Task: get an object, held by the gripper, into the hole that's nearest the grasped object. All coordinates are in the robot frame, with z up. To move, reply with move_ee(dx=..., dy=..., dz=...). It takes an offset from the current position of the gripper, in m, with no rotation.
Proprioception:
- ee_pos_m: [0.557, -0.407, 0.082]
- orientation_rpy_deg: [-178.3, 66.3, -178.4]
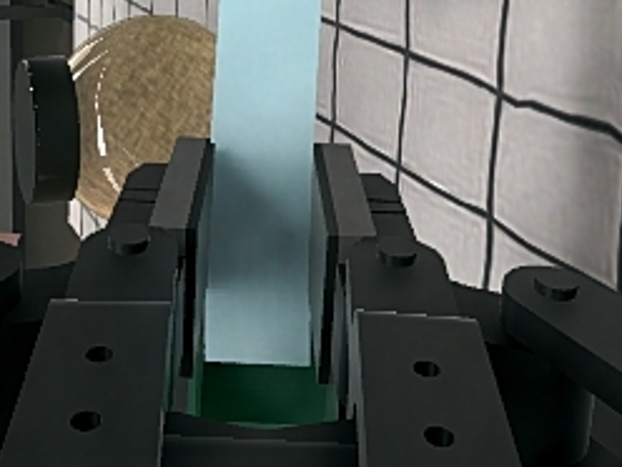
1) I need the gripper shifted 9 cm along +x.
move_ee(dx=0.090, dy=0.000, dz=0.000)
